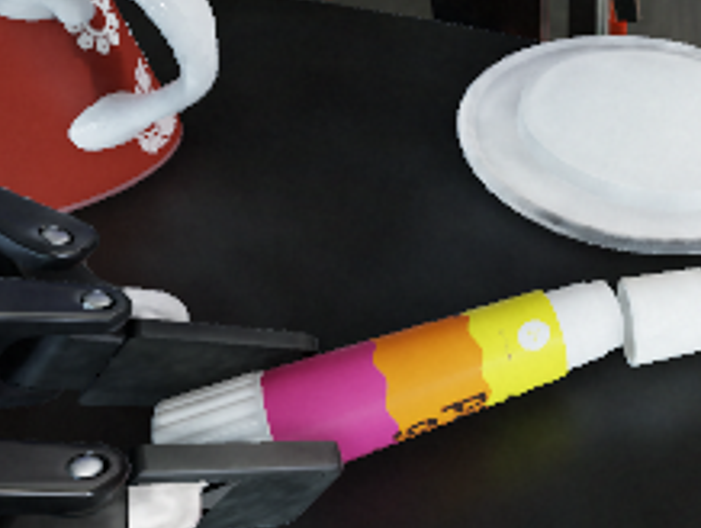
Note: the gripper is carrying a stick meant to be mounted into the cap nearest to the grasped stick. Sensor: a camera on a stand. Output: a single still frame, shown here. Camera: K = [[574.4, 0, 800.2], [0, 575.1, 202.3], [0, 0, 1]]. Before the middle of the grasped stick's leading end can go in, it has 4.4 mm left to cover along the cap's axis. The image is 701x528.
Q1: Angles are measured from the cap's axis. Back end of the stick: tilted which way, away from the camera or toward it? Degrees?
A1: Toward the camera, 10°
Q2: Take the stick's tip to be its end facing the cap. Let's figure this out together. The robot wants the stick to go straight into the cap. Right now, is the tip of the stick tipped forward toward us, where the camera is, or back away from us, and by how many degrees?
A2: Back away from us, 10 degrees.
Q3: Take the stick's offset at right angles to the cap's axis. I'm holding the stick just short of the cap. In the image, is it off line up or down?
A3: up
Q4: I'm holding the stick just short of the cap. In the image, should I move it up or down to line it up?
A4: down
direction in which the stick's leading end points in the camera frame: [0.75, -0.21, 0.62]
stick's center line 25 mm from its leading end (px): (536, 337)
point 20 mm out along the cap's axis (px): (564, 333)
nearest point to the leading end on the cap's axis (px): (612, 324)
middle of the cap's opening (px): (625, 322)
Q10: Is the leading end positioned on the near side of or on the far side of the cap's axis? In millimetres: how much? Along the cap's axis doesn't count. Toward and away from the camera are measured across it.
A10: Hard to tell from this view: probably between 18.0 mm to the near side and 8.0 mm to the far side. I'd look again from closer, or from another side.
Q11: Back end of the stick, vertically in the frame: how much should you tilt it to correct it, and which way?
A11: 9°, up
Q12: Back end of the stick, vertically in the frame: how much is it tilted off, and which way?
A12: 9°, down
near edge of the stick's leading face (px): (621, 309)
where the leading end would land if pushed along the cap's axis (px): (623, 310)
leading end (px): (610, 312)
